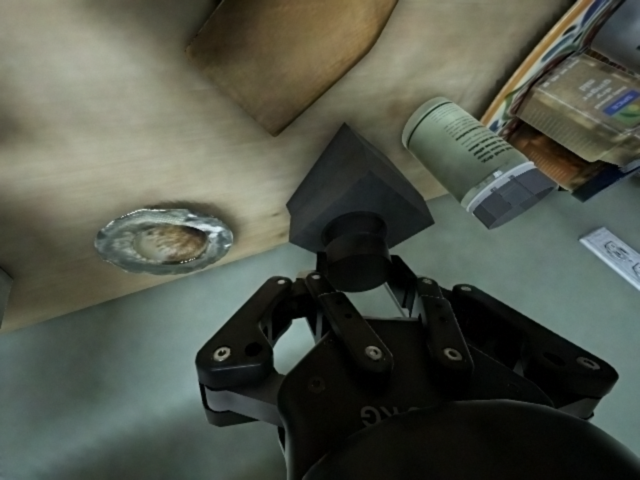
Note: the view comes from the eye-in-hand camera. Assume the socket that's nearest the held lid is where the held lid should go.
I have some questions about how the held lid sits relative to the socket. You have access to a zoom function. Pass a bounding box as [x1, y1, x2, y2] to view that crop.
[290, 170, 430, 310]
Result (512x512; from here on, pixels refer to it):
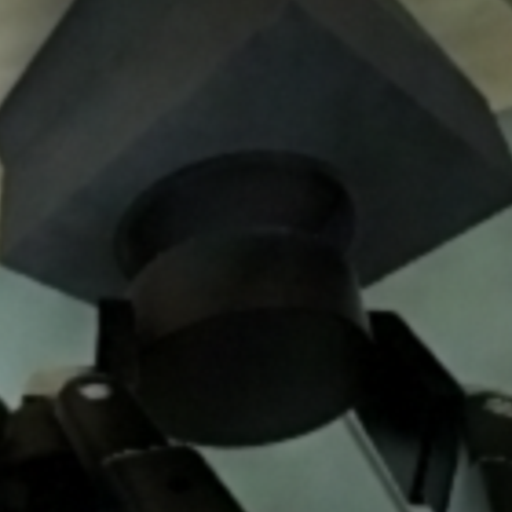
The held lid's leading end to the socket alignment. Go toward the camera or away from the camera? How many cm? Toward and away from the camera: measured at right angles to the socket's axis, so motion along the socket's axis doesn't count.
Away, 0.08 cm
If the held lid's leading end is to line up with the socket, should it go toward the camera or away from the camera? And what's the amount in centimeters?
Away, 0.08 cm
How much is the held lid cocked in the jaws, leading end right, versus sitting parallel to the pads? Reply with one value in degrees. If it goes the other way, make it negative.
-2
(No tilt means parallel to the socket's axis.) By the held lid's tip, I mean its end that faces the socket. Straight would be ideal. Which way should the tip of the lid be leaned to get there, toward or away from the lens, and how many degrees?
Toward the lens, 5°
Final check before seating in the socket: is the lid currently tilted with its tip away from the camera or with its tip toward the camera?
It is tilted with its tip 5° away from the camera.
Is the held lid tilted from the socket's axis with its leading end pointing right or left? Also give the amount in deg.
Left, 1°
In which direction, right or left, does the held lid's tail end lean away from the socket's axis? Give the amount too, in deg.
Right, 1°
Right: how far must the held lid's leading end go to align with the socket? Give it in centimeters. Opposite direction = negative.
+0.23
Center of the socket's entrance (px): (238,240)
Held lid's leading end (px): (237,307)
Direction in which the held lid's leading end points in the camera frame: [-0.03, -0.73, 0.68]
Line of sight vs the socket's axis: 52°
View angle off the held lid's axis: 51°
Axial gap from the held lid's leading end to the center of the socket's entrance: 1.83 cm
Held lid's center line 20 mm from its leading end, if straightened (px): (250,392)
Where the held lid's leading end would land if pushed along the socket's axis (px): (228,240)
